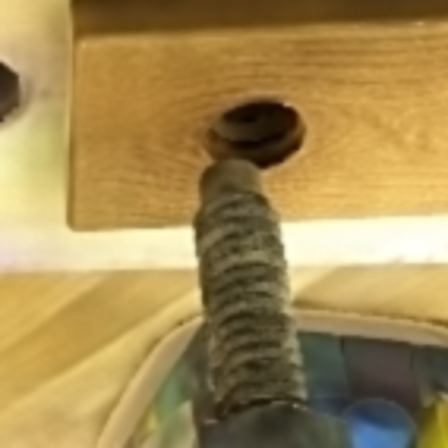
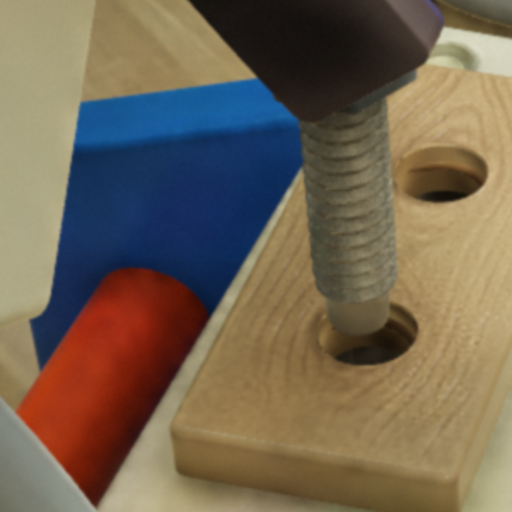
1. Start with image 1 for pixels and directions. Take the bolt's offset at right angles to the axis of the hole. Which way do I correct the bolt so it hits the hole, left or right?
right
